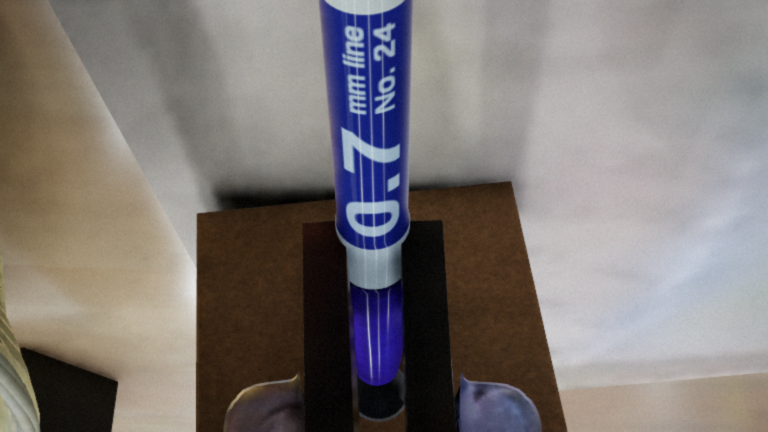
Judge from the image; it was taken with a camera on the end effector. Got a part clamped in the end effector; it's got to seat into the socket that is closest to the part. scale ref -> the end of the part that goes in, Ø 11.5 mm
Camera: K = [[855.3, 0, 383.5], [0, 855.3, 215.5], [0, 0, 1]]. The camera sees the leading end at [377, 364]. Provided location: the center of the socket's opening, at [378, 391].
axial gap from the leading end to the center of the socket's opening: 17 mm

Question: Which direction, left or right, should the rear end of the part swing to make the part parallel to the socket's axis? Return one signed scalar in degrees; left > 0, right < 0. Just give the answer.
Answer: 1

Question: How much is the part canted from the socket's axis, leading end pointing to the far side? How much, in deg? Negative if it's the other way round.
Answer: -3

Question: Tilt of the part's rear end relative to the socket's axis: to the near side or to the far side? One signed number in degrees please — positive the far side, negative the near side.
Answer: 3
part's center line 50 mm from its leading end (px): [373, 239]

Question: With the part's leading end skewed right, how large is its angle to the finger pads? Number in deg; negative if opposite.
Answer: -1
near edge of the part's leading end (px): [378, 386]
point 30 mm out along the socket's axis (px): [375, 340]

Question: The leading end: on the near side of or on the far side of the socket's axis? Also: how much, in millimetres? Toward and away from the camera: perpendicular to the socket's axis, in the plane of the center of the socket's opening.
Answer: 0 mm
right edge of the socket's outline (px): [407, 389]
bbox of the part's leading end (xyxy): [354, 344, 399, 386]
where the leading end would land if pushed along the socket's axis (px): [378, 392]
